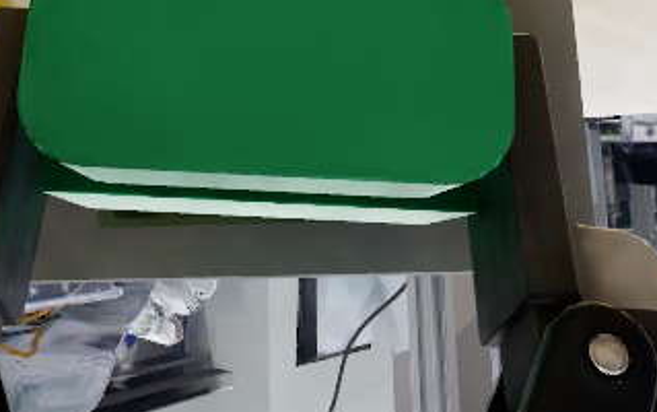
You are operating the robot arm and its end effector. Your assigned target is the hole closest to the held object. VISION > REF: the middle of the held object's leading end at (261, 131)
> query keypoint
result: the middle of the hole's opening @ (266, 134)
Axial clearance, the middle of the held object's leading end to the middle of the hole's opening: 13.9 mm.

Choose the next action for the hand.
Tilt the held object's rear end 8° to the left and 5° toward the bottom of the picture, pivoting on its leading end. Twist it 4° anticlockwise, as seen from its rear end. Shift the held object 0.6 mm to the left. Then push it straight in.
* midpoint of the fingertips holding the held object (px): (269, 37)
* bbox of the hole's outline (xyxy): [113, 50, 428, 219]
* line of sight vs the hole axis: 7°
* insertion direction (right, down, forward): [0.09, 0.20, 0.98]
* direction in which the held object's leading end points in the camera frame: [-0.04, 0.29, 0.96]
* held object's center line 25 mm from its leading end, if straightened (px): (243, 121)
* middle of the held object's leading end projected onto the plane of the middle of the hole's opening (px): (269, 135)
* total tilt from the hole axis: 9°
